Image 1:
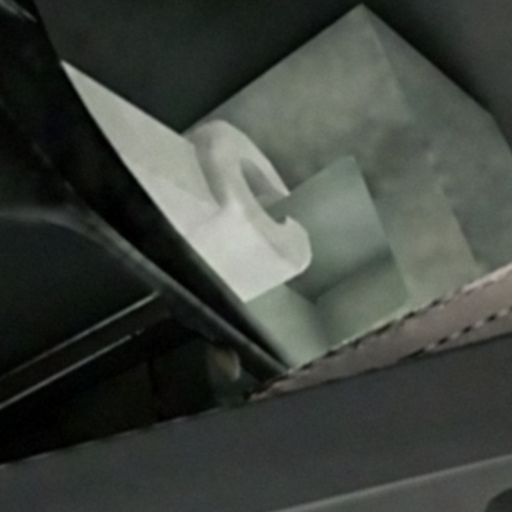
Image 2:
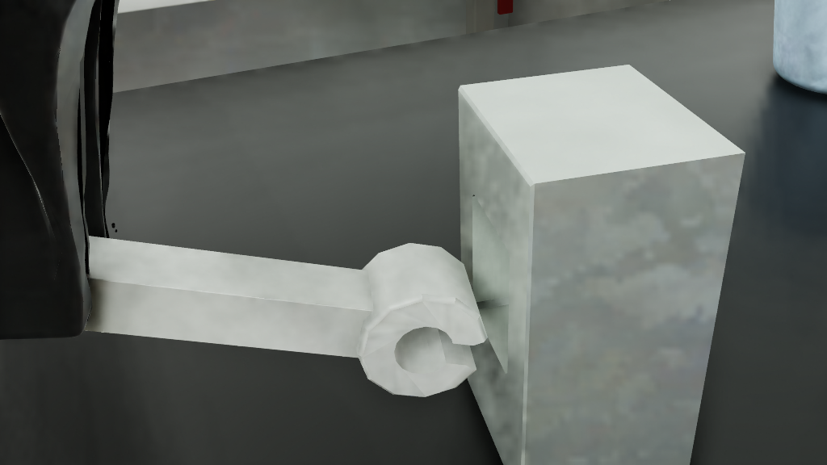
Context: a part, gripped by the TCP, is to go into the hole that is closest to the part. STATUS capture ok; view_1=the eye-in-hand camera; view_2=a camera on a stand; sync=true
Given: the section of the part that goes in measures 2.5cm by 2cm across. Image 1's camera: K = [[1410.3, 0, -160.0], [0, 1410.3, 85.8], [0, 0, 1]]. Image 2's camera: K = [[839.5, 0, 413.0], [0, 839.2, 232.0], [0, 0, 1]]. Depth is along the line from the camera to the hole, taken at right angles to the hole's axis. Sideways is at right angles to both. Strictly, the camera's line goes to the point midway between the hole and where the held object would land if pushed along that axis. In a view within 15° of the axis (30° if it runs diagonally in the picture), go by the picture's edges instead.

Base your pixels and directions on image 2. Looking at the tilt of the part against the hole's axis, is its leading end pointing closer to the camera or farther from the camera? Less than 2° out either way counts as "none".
farther
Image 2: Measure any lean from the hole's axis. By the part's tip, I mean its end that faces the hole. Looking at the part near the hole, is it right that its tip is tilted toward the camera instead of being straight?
No
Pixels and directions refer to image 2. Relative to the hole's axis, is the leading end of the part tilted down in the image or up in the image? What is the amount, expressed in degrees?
down, 16°
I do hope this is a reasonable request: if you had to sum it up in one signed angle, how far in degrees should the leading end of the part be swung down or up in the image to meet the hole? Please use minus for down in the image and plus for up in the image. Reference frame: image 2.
+16°
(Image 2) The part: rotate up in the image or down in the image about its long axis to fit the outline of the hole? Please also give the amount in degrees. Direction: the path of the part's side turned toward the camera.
up, 1°
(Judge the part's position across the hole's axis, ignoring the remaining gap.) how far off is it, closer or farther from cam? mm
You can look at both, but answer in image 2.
closer, 1.8 mm
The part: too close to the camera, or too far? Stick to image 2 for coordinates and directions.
Too close
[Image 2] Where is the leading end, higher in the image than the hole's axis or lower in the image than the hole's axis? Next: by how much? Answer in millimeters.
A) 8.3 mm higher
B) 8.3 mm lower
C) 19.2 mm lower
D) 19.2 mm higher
B
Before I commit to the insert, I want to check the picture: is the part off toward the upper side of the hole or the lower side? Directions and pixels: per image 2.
It's off toward the lower side in the picture.
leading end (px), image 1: [245, 245]
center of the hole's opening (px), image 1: [309, 266]
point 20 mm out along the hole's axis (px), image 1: [224, 205]
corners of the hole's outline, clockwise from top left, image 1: [222, 237], [351, 150], [411, 301], [264, 388]
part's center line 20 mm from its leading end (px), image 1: [178, 207]
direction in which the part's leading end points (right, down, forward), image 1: [0.67, 0.35, 0.65]
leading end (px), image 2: [473, 326]
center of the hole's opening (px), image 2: [489, 283]
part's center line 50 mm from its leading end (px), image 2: [228, 298]
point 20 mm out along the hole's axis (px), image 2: [396, 298]
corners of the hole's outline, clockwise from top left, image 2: [472, 191], [509, 253], [507, 377], [473, 307]
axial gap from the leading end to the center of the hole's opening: 5.4 mm
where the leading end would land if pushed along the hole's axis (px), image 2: [498, 321]
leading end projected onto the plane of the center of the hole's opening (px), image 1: [267, 261]
